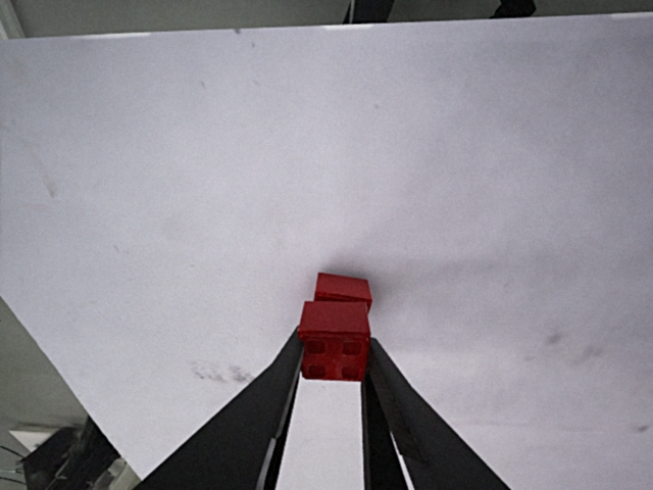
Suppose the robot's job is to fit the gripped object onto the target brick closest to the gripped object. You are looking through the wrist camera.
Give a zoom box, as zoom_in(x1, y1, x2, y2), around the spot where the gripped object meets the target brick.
zoom_in(270, 250, 400, 380)
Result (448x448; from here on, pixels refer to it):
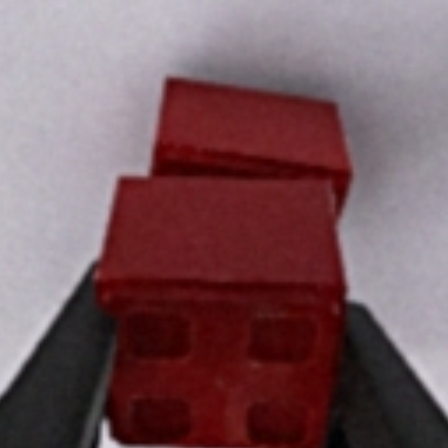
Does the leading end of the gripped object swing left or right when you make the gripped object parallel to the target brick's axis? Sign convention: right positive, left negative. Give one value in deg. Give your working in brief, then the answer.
Leading end at [221, 257]
20 mm back along its center line: [219, 375]
If it were straight, that would be at [219, 374]
The difference has a component of 0.1 px left
At about 7.77 px/mm, that's 0.1 / 7.77 = 0.0 mm
Its back end leans asin(0.0 / 20) = 0° that way
Final answer: 0
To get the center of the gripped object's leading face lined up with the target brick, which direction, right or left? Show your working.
Leading end at [221, 257], target brick at [237, 242]
Gap along the axis ≈ 3.4 mm
Pushed straight on, it lands at [222, 241]
Its miss has a component of 15.2 px left
Scale that way ≈ 6.34 px/mm
Offset = 15.2 / 6.34 = 2.4 mm
Final answer: Right
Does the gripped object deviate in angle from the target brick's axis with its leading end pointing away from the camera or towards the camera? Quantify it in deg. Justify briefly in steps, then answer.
If it were straight, the gripped object would be seen about 44° from end-on
It's seen about 45° from end-on
Its back end leans 45 - 44 = 1° away from the camera, so its leading end points towards the camera
Final answer: Towards, 1°
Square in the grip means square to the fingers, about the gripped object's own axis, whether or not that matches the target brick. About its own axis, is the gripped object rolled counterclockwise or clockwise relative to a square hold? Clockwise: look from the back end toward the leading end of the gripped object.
Counterclockwise
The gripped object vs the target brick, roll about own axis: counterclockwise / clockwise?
Counterclockwise
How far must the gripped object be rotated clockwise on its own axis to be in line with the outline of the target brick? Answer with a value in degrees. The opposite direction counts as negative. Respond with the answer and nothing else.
9
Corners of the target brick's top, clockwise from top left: [159, 155], [347, 184], [306, 320], [137, 294]
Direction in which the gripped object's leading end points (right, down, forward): [0.05, -0.41, 0.91]
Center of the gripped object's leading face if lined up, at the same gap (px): [237, 258]
